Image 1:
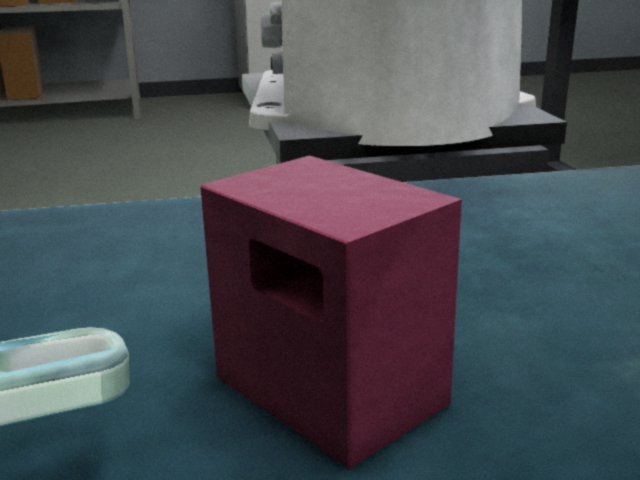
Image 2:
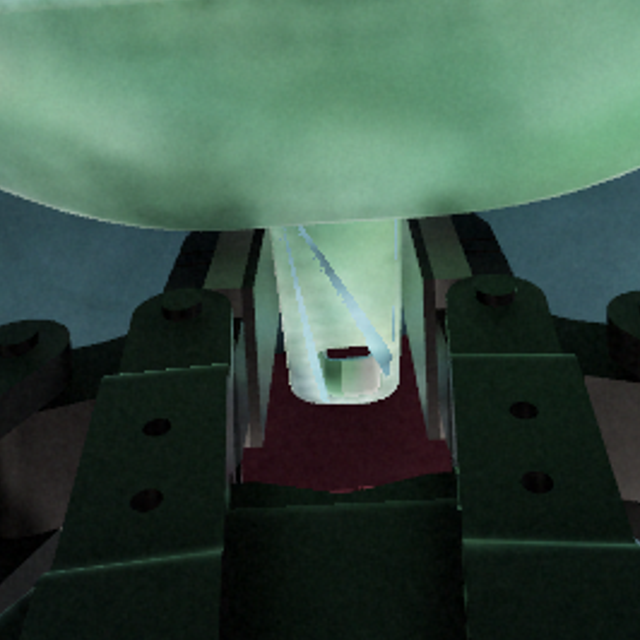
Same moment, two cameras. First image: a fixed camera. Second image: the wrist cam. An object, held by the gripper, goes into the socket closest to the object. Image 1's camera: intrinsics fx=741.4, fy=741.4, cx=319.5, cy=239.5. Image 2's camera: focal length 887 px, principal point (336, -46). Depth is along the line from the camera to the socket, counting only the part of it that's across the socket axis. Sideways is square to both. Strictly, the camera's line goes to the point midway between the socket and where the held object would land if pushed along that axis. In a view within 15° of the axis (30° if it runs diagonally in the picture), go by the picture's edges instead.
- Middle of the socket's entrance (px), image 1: (284, 279)
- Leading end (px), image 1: (126, 356)
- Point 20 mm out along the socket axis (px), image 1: (213, 306)
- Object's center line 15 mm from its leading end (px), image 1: (56, 370)
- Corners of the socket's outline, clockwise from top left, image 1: (248, 236), (322, 269), (323, 324), (251, 287)
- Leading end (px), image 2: (346, 384)
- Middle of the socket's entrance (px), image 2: (324, 524)
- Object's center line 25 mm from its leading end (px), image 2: (344, 329)
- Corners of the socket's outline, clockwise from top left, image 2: (268, 498), (381, 484), (385, 552), (265, 566)
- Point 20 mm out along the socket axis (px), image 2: (302, 485)
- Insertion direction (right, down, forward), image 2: [0.22, 0.79, 0.57]
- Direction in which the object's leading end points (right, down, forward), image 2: [0.03, 0.74, 0.67]
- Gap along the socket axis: 0.0355 m
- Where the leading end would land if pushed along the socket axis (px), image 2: (380, 462)
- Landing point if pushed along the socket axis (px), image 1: (252, 304)
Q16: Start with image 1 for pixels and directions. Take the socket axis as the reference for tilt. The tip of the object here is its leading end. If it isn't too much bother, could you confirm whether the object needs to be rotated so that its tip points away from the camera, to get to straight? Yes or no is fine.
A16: Yes
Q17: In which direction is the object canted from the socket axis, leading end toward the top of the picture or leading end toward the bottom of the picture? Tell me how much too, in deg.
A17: 11° down
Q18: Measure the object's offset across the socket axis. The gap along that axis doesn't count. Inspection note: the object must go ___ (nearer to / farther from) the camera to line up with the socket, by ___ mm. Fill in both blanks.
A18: Nearer to, 17.5 mm
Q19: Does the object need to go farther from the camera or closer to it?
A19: Closer to the camera, by 17.5 mm.
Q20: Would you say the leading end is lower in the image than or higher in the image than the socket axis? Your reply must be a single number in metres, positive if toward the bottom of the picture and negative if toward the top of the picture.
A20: 0.0030
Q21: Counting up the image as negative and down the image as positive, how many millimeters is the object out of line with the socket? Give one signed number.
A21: +3.0 mm
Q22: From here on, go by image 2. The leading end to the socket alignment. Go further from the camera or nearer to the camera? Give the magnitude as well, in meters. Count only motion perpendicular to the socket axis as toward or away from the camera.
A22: 0.0049 m nearer
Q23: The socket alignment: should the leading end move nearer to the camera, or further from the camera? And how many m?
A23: 0.0049 m nearer
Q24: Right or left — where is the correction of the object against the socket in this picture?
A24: Left
